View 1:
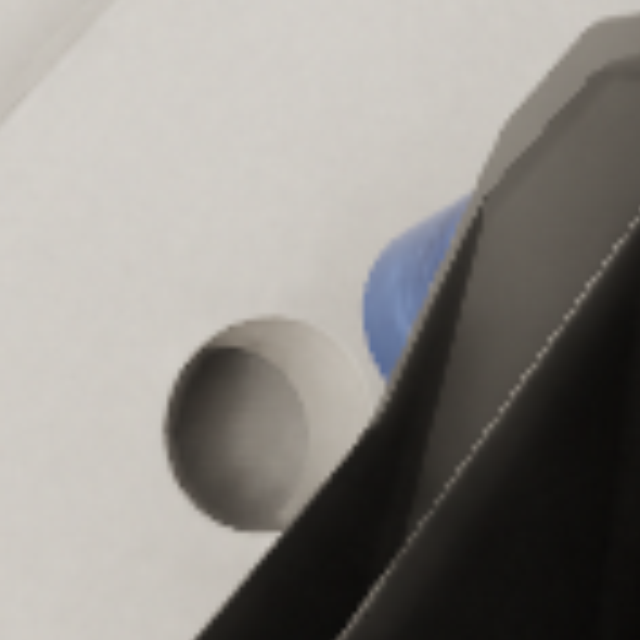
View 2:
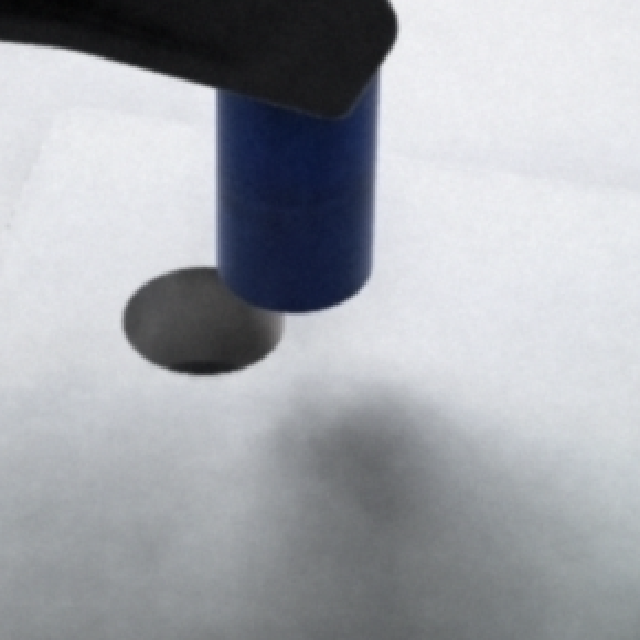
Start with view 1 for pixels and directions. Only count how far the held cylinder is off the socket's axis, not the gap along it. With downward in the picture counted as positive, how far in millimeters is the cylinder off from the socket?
-2.3 mm

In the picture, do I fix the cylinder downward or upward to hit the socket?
Fix it downward in the picture.

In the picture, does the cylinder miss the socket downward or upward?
It misses upward in the picture.

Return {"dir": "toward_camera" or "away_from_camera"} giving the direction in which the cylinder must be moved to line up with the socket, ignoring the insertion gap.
{"dir": "toward_camera"}

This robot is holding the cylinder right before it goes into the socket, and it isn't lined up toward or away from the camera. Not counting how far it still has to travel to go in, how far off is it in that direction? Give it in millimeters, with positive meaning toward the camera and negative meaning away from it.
-11.3 mm

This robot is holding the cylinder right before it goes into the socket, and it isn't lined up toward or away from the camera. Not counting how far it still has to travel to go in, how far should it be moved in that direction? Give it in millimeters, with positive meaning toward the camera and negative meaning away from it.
+11.3 mm
